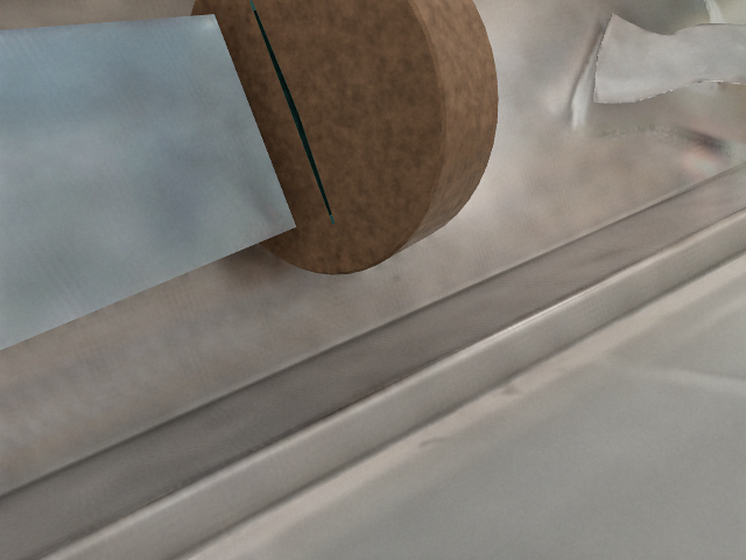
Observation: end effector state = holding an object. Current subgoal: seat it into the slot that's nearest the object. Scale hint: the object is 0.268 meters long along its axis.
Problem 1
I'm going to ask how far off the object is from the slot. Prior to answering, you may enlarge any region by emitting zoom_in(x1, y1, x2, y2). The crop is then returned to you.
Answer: zoom_in(0, 0, 420, 420)
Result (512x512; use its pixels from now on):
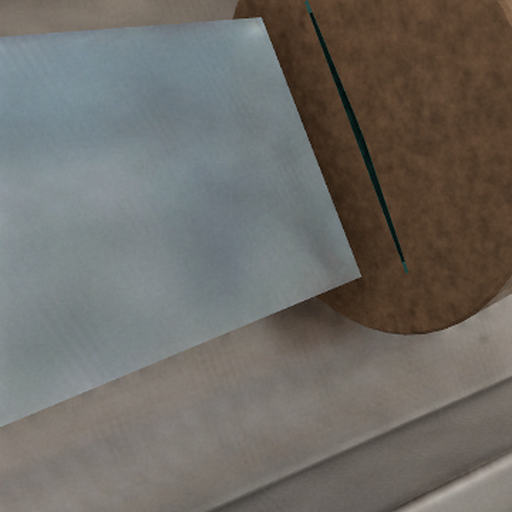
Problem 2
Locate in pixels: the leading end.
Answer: [312, 151]
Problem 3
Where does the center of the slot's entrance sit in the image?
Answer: [360, 139]
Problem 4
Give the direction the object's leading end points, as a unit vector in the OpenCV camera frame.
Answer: [0.63, -0.36, 0.69]
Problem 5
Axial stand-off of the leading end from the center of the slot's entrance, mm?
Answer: 11.2 mm
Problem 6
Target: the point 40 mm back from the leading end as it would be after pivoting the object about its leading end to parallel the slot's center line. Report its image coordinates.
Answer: [114, 194]
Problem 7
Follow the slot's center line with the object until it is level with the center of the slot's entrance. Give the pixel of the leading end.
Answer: [353, 142]
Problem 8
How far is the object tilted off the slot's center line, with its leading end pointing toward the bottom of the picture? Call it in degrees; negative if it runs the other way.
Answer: -1
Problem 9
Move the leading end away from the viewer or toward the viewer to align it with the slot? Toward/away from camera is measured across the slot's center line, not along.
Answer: Toward
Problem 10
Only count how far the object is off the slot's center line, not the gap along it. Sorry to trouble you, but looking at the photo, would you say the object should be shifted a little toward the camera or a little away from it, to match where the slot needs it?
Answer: toward
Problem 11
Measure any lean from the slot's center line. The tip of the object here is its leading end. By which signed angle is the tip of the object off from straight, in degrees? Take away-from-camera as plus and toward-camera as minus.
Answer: -4°
